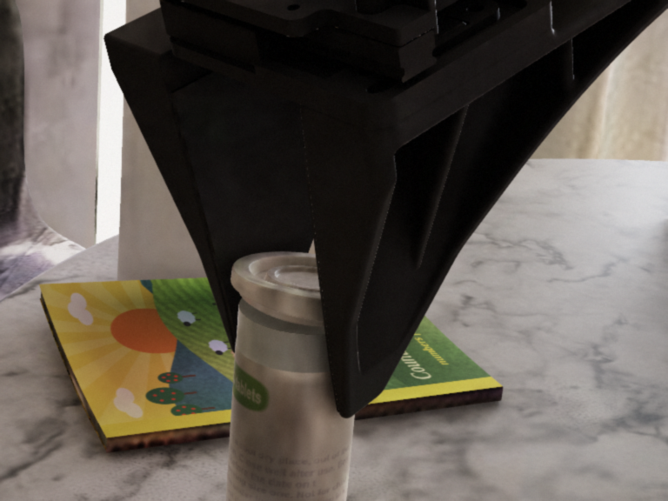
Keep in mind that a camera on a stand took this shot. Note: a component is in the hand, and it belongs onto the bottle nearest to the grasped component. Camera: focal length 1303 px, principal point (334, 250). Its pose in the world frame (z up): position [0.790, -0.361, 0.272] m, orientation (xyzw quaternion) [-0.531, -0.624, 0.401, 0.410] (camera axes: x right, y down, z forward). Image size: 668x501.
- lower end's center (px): (307, 301)
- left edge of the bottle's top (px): (238, 302)
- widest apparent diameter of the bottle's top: 126 px
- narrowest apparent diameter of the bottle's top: 49 px
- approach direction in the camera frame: [-0.09, 0.94, 0.34]
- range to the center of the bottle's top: 29.0 cm
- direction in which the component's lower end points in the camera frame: [-0.14, 0.93, 0.33]
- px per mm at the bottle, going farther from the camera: 1.7
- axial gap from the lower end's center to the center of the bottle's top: 0.0011 m
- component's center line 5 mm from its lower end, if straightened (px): (308, 280)
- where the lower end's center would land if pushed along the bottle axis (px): (306, 305)
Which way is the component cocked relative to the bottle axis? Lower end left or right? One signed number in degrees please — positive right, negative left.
-2.9
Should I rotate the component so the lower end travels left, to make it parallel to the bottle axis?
no
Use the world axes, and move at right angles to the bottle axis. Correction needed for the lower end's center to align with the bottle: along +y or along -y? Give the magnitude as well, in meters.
0.0009 m -y
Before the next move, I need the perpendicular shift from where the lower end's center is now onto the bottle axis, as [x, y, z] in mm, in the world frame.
[2.0, -0.9, 0.0]
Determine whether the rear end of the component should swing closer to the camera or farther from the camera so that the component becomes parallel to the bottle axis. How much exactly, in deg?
0.8° closer
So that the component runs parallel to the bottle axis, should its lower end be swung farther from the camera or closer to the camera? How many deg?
0.8° farther
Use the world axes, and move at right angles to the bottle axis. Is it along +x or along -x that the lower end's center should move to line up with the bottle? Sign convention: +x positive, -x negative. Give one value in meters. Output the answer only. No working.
0.0020
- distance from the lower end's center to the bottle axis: 0.0022 m
